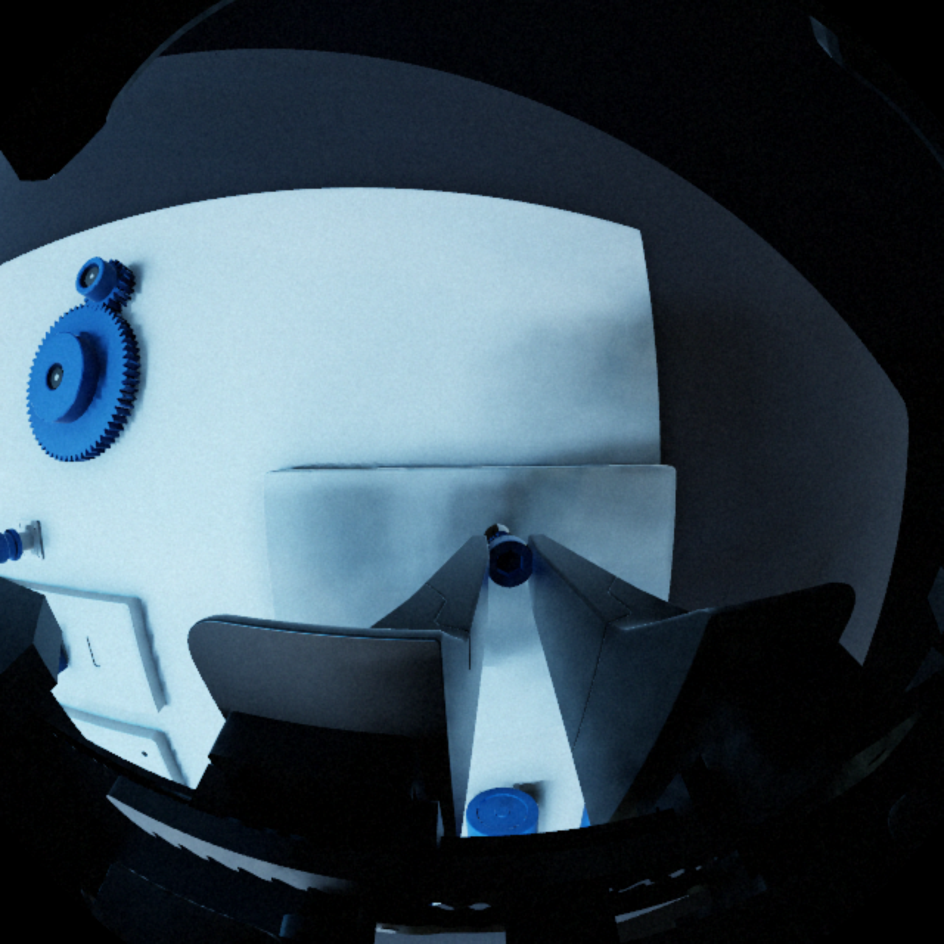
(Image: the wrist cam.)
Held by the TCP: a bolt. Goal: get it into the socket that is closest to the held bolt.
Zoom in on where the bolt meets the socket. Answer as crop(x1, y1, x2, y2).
crop(440, 480, 590, 630)
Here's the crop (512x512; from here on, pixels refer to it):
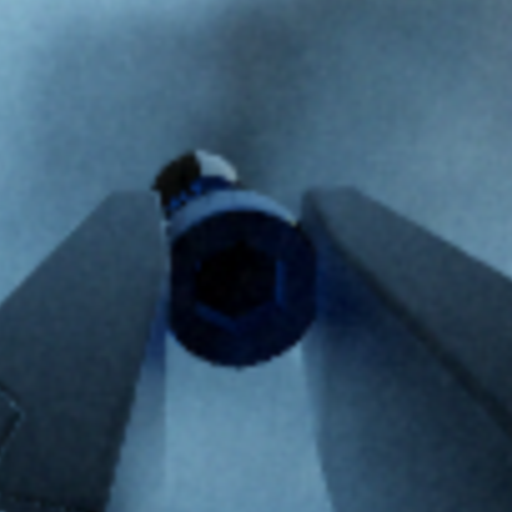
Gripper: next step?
Swing the bolt's back end 12.3° to the right, pivoting on its leading end. Shift the bolt 1 mm toward the top of the picture. Then guide it straight in.
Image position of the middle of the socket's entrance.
[196, 199]
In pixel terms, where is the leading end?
[210, 216]
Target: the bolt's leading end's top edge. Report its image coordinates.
[210, 174]
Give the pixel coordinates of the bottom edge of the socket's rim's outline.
[196, 245]
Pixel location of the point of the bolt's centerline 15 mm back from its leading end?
[224, 251]
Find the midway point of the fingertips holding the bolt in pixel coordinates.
[213, 252]
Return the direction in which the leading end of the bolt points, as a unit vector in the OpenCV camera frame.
[-0.01, -0.02, 1.00]
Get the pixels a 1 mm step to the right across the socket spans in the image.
10.0
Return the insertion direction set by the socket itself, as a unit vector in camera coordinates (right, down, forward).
[-0.22, -0.03, 0.98]
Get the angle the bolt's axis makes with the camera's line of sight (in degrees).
12.2°
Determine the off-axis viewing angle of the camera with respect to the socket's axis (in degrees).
19.7°
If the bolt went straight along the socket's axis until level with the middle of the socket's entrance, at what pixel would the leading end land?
[198, 207]
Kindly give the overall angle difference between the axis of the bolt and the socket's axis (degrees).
12.3°
